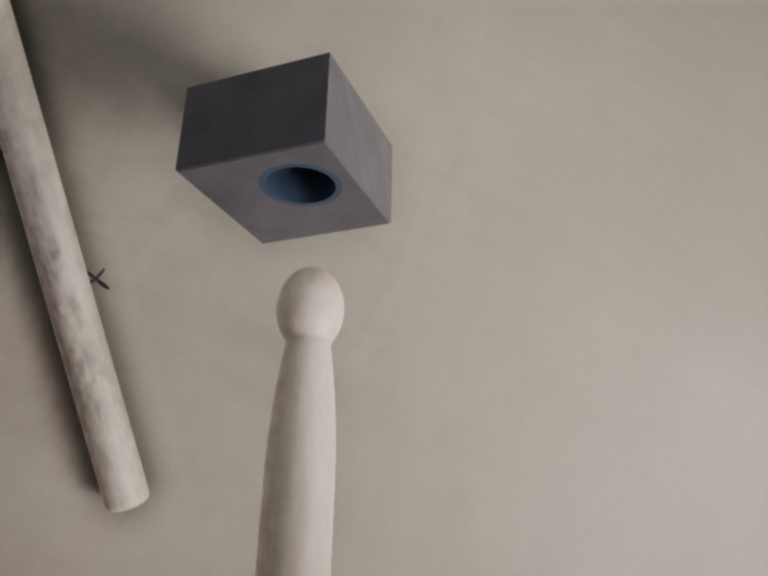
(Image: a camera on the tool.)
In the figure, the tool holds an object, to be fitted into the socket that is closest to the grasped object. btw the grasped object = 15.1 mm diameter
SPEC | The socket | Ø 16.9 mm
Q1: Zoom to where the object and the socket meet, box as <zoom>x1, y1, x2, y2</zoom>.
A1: <zoom>80, 100, 510, 530</zoom>
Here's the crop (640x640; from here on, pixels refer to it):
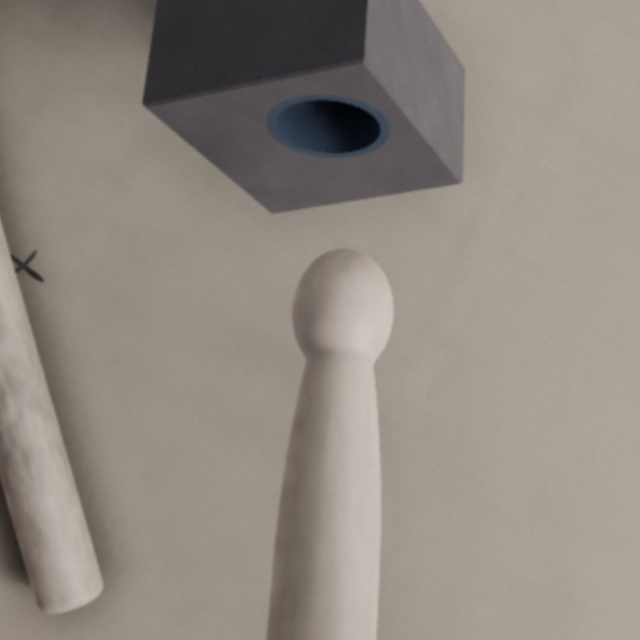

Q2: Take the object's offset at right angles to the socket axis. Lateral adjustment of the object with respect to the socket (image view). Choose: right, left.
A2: Left

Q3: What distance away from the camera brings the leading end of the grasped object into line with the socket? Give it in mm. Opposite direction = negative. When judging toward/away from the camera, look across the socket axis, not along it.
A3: 3.2

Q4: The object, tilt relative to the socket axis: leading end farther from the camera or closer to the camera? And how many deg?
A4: 0.9° closer

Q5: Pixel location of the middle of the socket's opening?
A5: [328, 127]

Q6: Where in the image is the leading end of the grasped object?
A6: [346, 251]

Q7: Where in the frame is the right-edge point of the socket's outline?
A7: [380, 131]

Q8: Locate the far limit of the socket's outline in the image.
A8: [327, 152]

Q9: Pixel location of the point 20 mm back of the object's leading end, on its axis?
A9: [338, 377]

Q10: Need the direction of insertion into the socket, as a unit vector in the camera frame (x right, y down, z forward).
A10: [0.02, -0.92, 0.38]

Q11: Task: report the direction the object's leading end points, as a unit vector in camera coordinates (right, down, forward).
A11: [0.03, -0.93, 0.37]

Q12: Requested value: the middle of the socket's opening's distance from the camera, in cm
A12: 18.8 cm

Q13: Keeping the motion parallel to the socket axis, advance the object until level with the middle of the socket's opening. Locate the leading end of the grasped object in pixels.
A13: [354, 119]

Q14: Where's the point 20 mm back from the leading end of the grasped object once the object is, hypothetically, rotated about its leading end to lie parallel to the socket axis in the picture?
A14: [339, 376]
